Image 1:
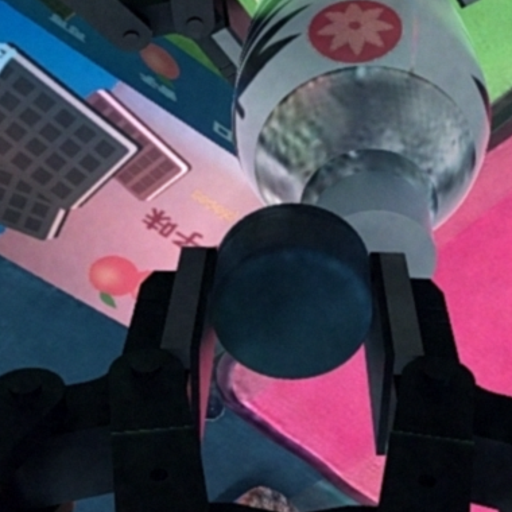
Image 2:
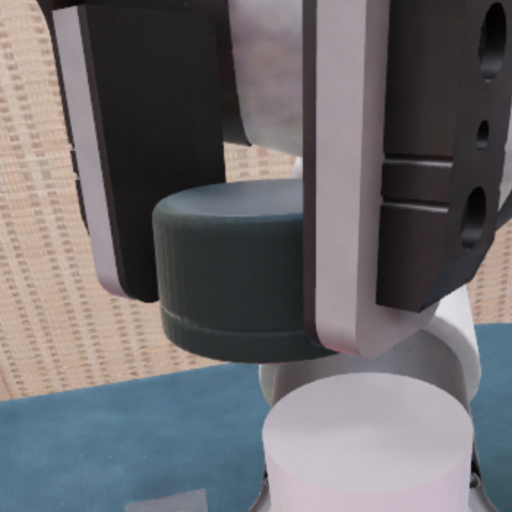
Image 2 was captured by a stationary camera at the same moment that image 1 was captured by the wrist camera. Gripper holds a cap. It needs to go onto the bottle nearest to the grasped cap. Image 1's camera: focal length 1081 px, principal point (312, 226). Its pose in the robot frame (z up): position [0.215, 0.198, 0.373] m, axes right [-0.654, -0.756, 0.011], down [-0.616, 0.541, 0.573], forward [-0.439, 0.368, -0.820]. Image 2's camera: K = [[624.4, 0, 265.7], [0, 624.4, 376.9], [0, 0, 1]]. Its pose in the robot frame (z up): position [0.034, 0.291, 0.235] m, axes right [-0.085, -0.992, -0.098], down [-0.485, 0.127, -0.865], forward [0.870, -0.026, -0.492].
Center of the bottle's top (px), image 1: (373, 262)
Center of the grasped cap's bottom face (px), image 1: (292, 269)
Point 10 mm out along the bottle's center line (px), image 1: (376, 291)
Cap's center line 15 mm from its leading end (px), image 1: (291, 311)
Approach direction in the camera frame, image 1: [-0.01, -0.57, 0.82]
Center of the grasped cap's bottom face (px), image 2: (273, 320)
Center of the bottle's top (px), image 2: (364, 423)
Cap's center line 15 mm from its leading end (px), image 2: (268, 214)
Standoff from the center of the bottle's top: 9 mm
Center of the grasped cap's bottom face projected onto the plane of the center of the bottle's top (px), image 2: (279, 376)
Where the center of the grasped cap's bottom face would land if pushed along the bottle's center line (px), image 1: (292, 242)

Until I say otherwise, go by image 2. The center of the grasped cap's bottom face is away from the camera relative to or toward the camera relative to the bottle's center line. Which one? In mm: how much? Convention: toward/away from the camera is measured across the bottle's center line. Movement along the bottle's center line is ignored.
Away, 14 mm

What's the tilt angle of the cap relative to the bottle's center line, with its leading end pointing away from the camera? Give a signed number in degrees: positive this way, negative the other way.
-4

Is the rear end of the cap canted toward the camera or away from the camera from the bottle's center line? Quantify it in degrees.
Away, 4 deg

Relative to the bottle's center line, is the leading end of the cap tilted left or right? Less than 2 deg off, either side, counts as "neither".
Left

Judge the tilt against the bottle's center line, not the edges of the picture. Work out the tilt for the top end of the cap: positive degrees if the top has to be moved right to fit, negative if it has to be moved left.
-3°

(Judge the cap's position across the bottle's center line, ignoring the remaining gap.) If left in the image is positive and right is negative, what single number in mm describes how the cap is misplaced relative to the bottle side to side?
+11 mm

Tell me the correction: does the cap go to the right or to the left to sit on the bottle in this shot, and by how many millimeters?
To the right, 11 millimeters
